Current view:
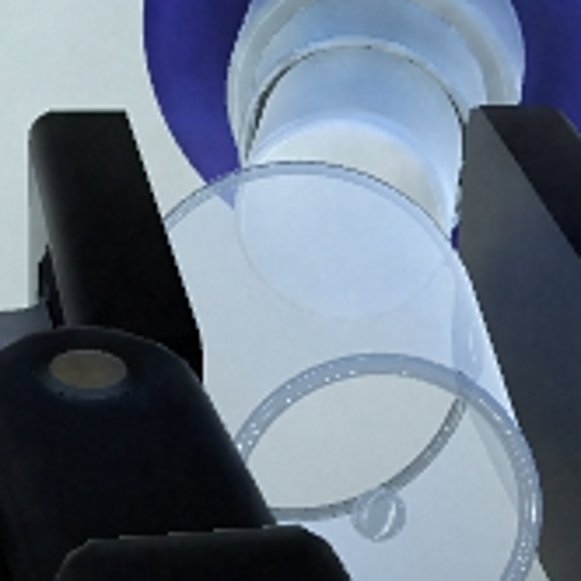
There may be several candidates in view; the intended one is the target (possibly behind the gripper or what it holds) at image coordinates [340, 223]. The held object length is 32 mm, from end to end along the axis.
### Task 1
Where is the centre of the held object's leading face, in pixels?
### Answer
(294, 339)
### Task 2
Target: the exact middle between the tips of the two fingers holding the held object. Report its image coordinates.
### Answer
(285, 229)
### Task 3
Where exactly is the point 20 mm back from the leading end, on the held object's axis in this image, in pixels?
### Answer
(344, 442)
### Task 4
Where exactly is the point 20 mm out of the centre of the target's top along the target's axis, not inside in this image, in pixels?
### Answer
(317, 322)
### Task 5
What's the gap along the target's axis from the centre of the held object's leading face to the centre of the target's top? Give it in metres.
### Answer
0.028 m
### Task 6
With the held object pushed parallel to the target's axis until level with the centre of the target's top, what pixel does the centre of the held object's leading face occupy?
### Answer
(331, 196)
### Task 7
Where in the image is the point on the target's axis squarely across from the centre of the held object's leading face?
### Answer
(306, 371)
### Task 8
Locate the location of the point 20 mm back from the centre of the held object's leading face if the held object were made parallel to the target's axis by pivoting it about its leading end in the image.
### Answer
(261, 472)
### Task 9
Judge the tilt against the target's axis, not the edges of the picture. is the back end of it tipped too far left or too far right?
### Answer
right
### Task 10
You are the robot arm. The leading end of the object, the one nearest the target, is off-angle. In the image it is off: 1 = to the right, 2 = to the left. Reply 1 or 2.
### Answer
2
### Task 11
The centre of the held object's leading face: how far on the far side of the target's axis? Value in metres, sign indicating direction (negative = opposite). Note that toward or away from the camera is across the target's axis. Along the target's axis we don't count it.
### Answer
-0.002
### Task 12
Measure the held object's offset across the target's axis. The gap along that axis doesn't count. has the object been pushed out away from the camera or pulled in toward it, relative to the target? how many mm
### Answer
pulled in toward the camera, 2 mm
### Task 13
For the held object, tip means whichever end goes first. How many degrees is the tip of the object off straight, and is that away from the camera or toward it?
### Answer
9°, away from the camera
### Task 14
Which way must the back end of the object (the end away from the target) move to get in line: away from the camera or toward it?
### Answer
Away from the camera
